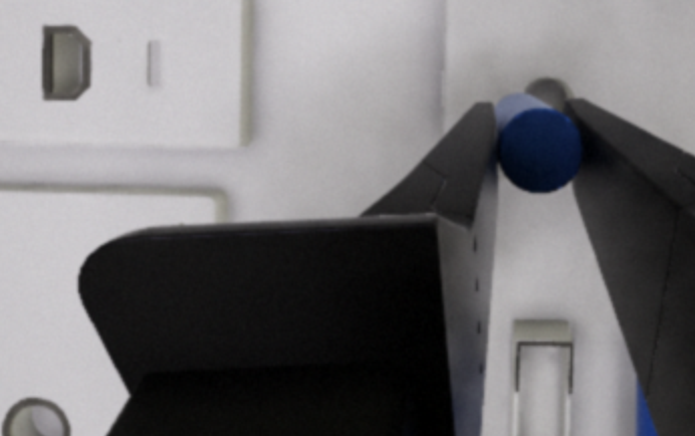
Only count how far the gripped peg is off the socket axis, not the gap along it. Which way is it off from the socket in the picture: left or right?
Left
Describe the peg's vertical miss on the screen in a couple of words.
Too far down
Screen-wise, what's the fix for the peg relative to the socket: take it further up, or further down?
Take it further up on the screen.
